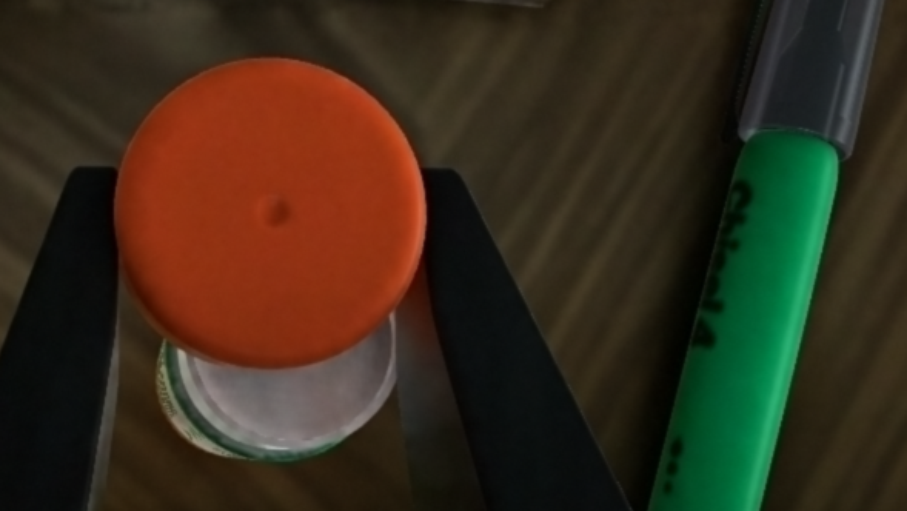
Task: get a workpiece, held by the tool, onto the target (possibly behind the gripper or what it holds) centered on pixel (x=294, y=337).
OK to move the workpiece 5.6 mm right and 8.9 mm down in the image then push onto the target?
Not yet. Swing the workpiece's rear end 3.5 degrees up in the image, pivoting on its leading end. Then make that move, and push it straight on.
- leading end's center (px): (250, 233)
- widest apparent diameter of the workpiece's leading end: 271 px
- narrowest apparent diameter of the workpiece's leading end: 267 px
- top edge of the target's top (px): (294, 226)
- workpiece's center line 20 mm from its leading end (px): (269, 214)
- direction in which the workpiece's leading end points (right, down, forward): [-0.07, 0.09, 0.99]
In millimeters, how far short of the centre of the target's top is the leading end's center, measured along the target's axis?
Unclear when looking along the axis: roughly 7 to 23 mm. A look from the side would settle it.
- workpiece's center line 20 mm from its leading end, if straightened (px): (269, 199)
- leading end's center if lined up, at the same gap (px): (309, 327)
